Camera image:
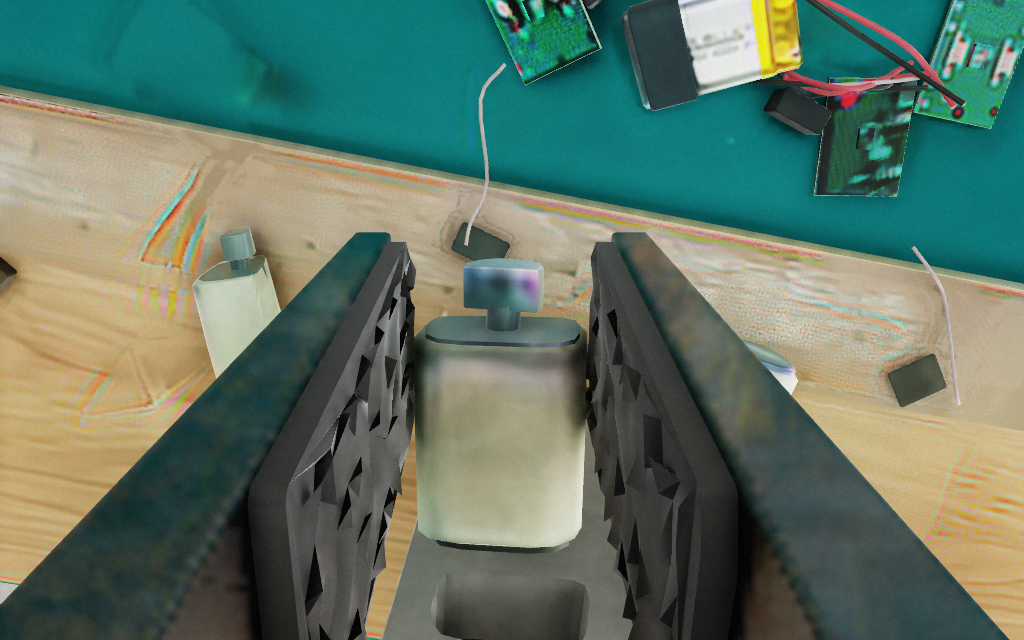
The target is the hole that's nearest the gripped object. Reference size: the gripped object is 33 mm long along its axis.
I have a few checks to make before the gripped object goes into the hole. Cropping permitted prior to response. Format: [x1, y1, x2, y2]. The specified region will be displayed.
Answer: [170, 120, 690, 640]
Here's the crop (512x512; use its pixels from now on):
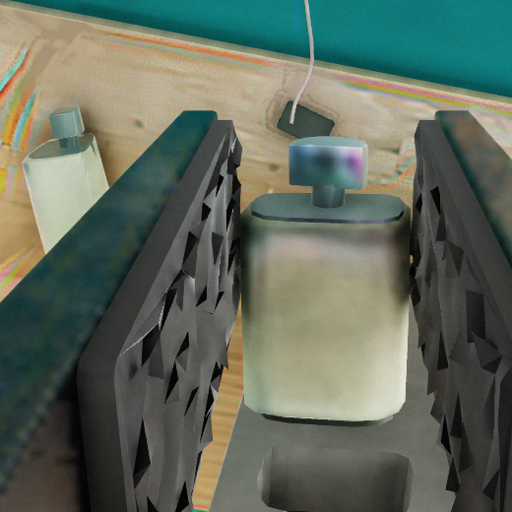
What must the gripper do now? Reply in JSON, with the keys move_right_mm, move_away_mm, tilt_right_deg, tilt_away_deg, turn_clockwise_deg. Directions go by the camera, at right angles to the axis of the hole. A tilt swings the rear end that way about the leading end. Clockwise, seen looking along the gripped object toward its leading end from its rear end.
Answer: {"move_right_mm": 2.2, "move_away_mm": 4.1, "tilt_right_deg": 4, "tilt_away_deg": -4, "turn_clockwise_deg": 0}
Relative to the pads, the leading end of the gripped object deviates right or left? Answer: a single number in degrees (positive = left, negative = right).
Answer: +1
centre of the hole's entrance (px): [336, 480]
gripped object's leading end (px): [325, 404]
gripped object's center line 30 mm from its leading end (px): [327, 172]
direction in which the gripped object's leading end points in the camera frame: [-0.01, 0.97, 0.26]
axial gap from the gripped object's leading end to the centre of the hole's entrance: 15.0 mm
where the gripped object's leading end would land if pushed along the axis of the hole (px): [318, 500]
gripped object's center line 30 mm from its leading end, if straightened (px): [342, 179]
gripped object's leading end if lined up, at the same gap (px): [344, 387]
